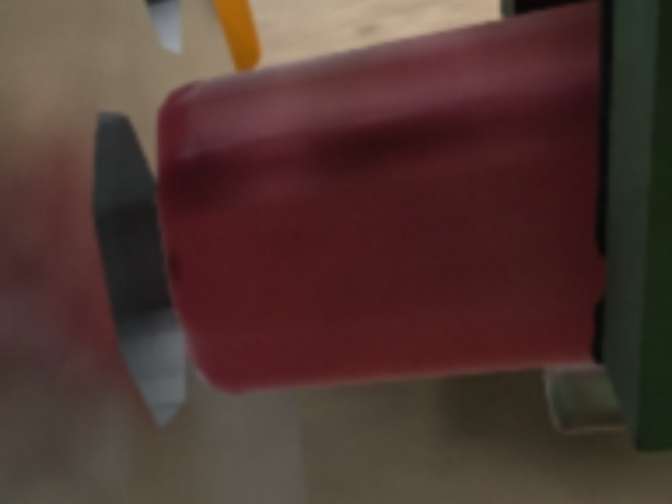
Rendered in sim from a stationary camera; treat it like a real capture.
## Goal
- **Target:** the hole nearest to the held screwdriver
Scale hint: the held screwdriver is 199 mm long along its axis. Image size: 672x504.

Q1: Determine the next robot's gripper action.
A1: Tilt the held screwdriver's rear end 2.1° up in the image and 3.4° towards the camera, pivoting on its leading end. Shift the held screwdriver 1 mm down in the image and 1 mm away from the camera. Then guide it straight in.
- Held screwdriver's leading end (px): (178, 242)
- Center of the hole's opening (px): (143, 264)
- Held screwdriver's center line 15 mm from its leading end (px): (397, 209)
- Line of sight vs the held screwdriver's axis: 82.4°
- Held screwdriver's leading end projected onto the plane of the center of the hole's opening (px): (137, 250)
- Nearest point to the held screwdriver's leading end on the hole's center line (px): (183, 257)
